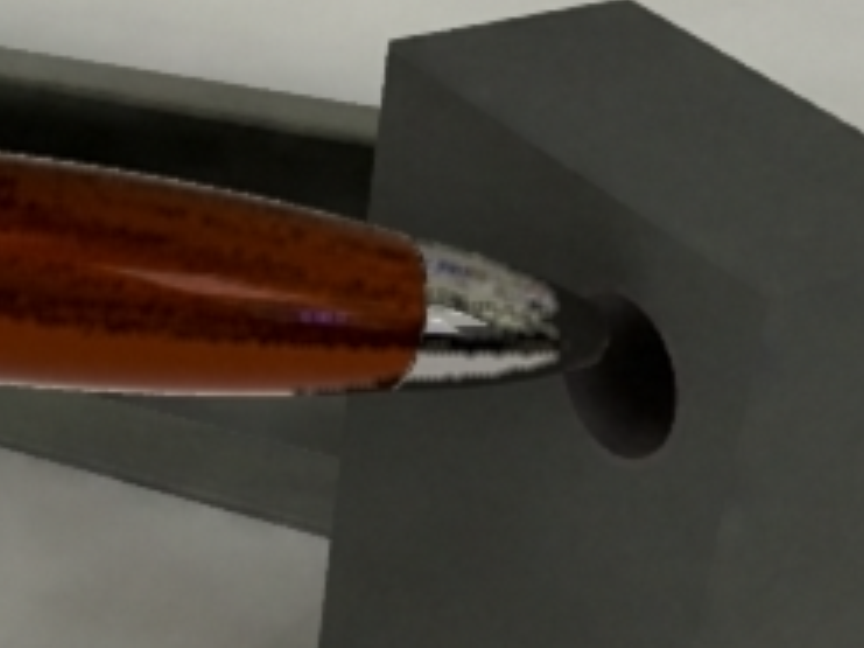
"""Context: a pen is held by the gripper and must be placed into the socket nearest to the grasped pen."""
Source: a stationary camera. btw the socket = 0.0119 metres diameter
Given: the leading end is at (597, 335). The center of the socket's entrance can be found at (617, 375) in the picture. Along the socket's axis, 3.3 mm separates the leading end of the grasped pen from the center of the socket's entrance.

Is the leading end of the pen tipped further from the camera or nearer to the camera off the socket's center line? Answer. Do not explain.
Nearer
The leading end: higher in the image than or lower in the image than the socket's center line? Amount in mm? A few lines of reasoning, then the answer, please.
Leading end at (597, 335), socket at (617, 375)
Gap along the axis ≈ 3.3 mm
Pushed straight in, it lands at (634, 324)
Its miss has a component of 43.8 px toward the top of the picture
Scale that way ≈ 14.78 px/mm
Offset = 43.8 / 14.78 = 3.0 mm
Final answer: 3.0 mm higher
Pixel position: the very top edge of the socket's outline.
(592, 292)
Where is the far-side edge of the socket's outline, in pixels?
(567, 390)
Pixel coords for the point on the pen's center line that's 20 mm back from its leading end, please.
(320, 305)
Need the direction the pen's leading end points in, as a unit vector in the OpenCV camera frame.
[0.87, 0.09, 0.49]
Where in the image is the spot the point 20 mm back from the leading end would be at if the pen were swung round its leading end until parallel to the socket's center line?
(351, 409)
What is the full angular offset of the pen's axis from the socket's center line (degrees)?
21
